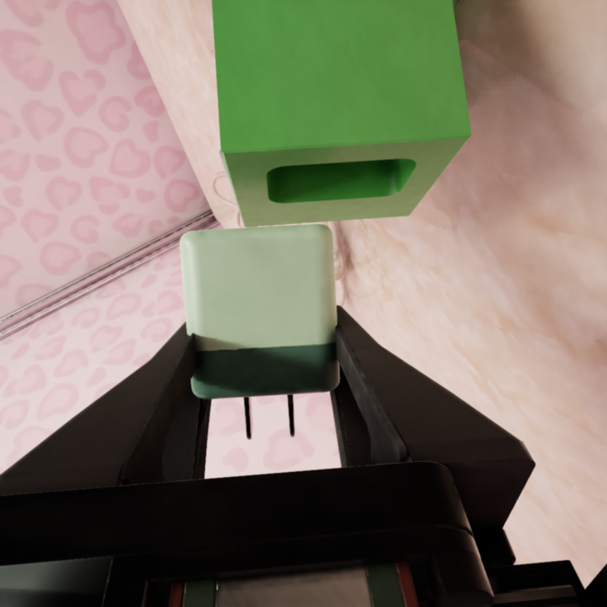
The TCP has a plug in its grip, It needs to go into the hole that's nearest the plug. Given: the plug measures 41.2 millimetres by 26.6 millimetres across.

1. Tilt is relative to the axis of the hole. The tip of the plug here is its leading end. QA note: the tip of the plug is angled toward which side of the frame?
Right
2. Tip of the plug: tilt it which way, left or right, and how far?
2° to the left
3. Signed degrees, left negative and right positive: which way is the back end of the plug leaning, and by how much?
-2°
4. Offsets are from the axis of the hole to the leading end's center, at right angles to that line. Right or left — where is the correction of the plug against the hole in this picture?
Right
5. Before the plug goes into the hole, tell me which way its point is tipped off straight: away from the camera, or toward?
Toward
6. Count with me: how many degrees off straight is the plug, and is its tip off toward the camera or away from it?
15 degrees, toward the camera.
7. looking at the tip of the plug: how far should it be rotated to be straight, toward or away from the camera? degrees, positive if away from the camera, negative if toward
+15°
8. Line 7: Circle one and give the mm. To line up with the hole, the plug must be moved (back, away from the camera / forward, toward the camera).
Back, away from the camera, 4 mm
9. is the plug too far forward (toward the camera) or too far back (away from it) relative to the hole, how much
too far forward, 4 mm
